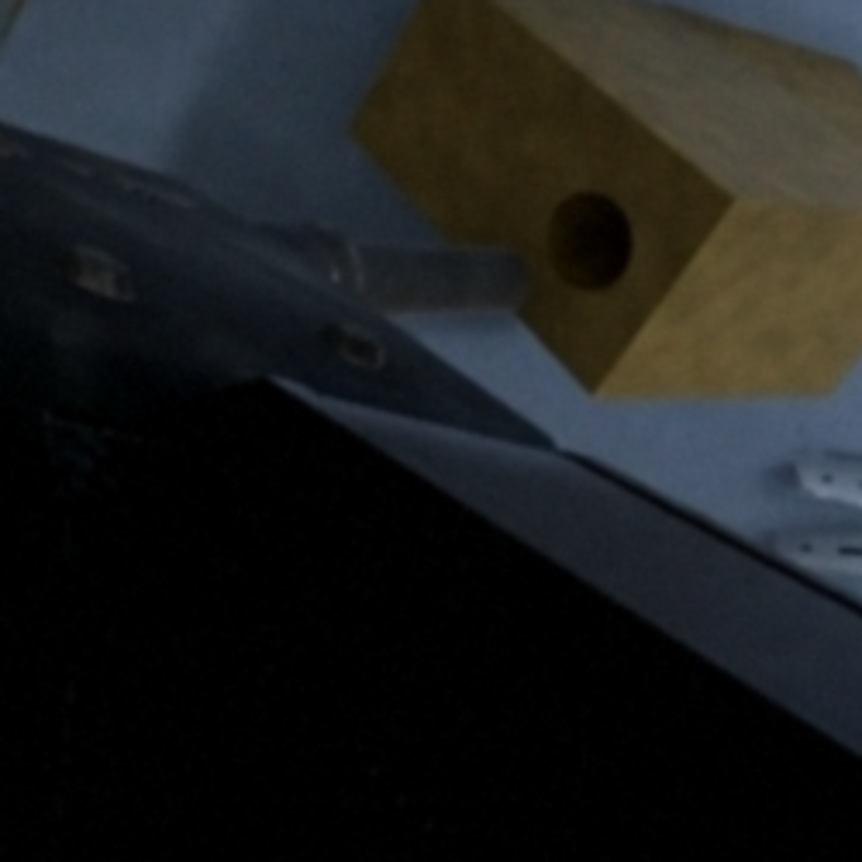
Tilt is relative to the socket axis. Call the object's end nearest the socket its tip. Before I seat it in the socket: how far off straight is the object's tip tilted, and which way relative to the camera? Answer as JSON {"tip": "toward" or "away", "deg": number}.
{"tip": "away", "deg": 8}
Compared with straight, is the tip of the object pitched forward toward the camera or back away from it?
The tip is pitched back away from the camera.
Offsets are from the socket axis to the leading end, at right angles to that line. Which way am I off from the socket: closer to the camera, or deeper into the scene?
Closer to the camera.
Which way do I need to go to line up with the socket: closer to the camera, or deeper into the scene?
Deeper into the scene.
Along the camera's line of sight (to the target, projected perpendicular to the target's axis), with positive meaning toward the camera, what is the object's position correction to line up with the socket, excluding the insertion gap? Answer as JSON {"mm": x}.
{"mm": -0.7}
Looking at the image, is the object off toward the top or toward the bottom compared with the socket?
It's off toward the bottom of the image.
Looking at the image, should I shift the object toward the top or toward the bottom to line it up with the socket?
Shift it toward the top of the image.
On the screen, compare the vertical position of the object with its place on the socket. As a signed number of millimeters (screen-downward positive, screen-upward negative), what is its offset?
+4.6 mm
